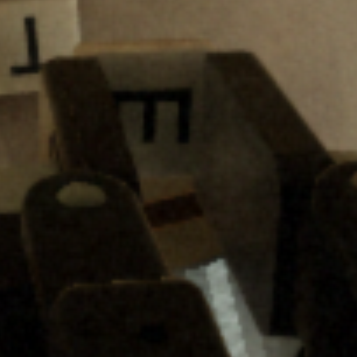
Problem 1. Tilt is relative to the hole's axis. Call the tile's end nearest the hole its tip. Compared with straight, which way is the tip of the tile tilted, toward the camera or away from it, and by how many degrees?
Away from the camera, 6.7°
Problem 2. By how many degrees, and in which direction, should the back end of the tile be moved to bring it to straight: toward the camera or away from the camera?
6.7°, away from the camera
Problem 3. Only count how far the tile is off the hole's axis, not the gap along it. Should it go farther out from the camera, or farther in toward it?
Farther out from the camera, 10.5 mm.
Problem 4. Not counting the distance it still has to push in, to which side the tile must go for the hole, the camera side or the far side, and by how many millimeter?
To the far side, 10.5 mm.
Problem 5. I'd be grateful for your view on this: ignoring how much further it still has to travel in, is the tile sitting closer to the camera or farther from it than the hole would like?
closer
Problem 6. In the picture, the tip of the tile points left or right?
left
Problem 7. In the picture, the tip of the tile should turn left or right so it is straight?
right
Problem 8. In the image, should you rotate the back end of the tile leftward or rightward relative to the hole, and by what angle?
Leftward, 14.8°
